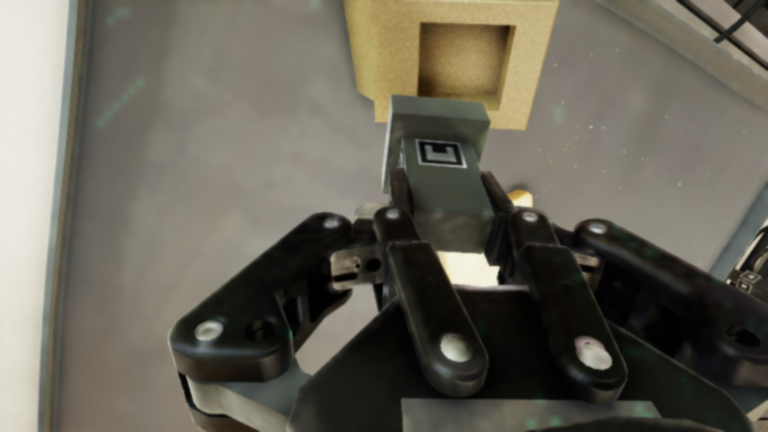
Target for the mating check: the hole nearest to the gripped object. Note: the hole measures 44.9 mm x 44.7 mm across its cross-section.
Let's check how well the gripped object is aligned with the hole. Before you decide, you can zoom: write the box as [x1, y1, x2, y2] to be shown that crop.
[330, 0, 690, 360]
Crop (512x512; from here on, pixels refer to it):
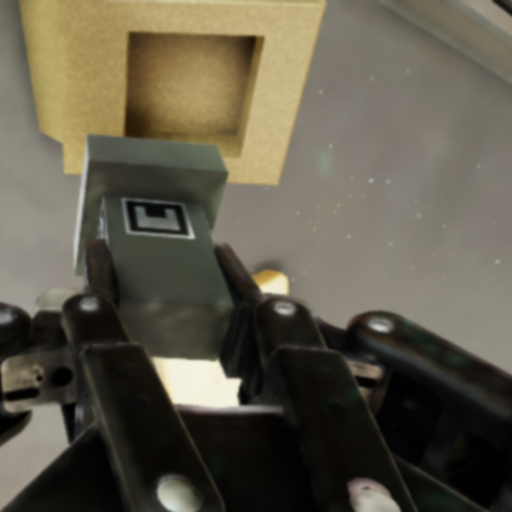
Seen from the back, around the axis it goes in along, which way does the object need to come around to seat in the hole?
Counterclockwise
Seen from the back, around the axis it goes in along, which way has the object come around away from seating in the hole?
Clockwise
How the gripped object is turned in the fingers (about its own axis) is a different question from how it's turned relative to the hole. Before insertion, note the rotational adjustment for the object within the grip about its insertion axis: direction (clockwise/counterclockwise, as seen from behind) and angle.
Counterclockwise, 3°
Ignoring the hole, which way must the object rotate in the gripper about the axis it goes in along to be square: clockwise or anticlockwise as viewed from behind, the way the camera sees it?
anticlockwise
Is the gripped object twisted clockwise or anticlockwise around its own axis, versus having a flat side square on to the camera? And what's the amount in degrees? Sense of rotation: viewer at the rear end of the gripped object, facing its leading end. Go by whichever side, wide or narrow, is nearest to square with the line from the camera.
20 degrees clockwise
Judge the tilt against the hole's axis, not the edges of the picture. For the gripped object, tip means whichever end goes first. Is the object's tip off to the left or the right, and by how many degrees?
The left, 8°
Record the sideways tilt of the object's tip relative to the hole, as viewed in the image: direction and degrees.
Left, 8°
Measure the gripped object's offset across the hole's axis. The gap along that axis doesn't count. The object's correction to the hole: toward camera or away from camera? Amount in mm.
Toward camera, 17.4 mm.
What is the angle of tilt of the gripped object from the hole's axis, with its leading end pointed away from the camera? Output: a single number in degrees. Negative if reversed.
+5
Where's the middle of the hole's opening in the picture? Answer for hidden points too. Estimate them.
(187, 98)
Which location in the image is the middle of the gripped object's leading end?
(141, 197)
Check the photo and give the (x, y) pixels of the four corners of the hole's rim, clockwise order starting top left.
(127, 31), (265, 35), (240, 158), (121, 152)
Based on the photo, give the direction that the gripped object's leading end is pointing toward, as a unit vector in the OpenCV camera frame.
[-0.02, -0.64, 0.77]
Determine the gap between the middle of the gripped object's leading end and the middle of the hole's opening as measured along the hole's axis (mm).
35.5
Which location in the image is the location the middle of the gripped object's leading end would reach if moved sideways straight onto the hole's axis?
(188, 150)
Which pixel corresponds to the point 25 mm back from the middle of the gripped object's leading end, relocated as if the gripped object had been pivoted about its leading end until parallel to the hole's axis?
(137, 244)
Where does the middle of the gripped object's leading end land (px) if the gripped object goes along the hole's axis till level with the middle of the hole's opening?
(145, 143)
